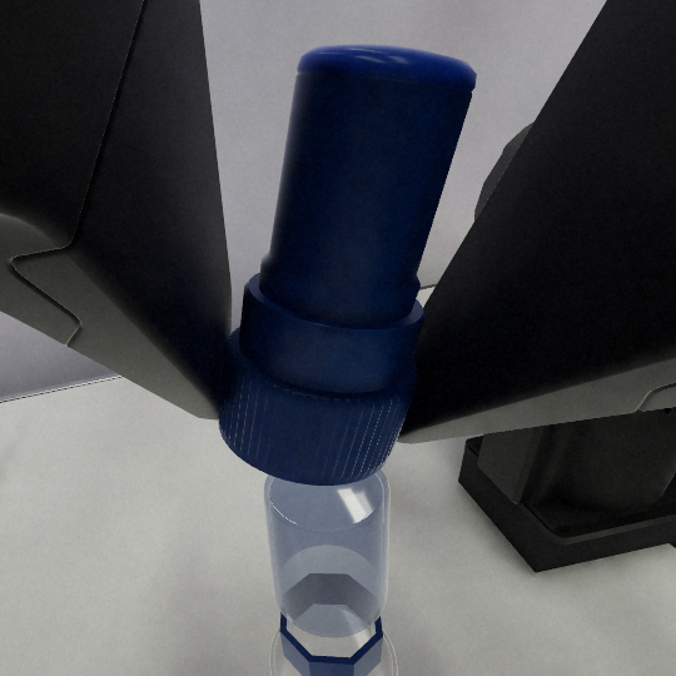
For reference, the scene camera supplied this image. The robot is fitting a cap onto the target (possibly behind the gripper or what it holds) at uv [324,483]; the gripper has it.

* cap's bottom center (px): x=303, y=428
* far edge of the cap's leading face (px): x=302, y=385
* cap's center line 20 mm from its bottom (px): x=330, y=307
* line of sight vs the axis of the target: 47.2°
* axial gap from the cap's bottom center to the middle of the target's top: 8.1 mm
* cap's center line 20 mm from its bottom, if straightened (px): x=295, y=308
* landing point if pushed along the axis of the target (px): x=306, y=465
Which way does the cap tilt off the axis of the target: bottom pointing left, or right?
left
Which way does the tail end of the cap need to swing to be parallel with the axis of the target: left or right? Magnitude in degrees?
left, 13.8°
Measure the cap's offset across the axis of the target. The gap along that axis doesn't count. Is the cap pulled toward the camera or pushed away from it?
pushed
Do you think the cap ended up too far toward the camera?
No
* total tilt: 13.8°
